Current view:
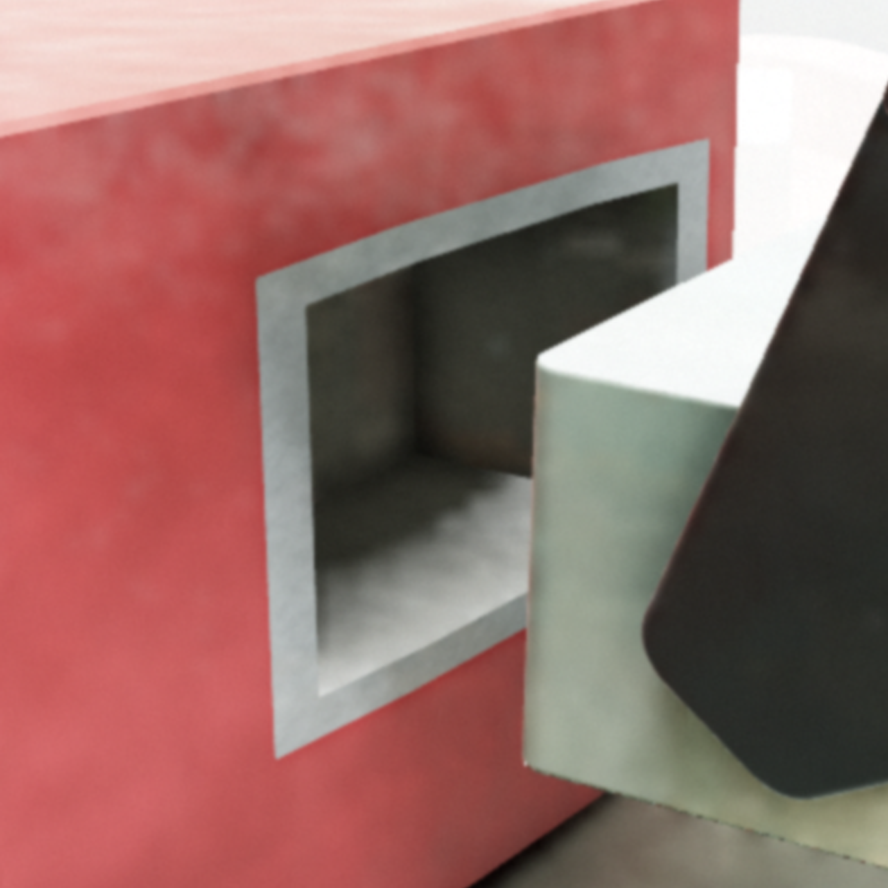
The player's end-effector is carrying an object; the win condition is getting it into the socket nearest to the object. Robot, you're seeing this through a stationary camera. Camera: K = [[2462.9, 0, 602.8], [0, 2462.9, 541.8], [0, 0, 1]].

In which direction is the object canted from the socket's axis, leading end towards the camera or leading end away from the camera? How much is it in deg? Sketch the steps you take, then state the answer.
If it were straight, the object would be seen about 62° from end-on
It's seen about 67° from end-on
Its tail end leans 67 - 62 = 5° away from the camera, so its leading end points towards the camera
Answer: 5 deg towards
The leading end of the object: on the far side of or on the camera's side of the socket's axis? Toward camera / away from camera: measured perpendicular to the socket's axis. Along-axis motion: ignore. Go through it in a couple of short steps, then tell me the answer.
Leading end at (682, 463), socket at (512, 419)
Gap along the axis ≈ 16.8 mm
Pushed straight in, it lands at (435, 414)
Its miss has a component of 76.7 px towards the camera
Scale that way ≈ 9.09 px/mm
Offset = 76.7 / 9.09 = 8.4 mm
Answer: Camera's side
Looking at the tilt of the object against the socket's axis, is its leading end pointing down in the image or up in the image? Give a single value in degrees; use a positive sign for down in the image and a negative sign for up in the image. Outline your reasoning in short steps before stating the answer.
Leading end at (682, 463)
10 mm back along its center line: (849, 498)
If it were straight, that would be at (843, 495)
The difference has a component of 2.3 px down in the image
At about 18.61 px/mm, that's 2.3 / 18.61 = 0.1 mm
Its tail end leans asin(0.1 / 10) = 1° that way, so its leading end points up in the image
Answer: -1
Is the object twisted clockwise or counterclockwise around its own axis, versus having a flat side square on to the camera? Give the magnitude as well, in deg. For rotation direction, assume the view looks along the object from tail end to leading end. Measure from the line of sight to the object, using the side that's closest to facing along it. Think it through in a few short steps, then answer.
Across its leading end, its midline runs from (671, 639) to (693, 277)
Square to the camera, that would run from (642, 650) to (722, 275)
So it's rolled about 21° counterclockwise
Answer: 21 deg counterclockwise
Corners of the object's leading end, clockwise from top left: (522, 362), (827, 210), (801, 539), (508, 764)
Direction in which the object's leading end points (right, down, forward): [-0.89, -0.20, 0.41]
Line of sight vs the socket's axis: 58 deg
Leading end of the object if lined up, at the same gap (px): (751, 466)
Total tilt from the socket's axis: 5 deg
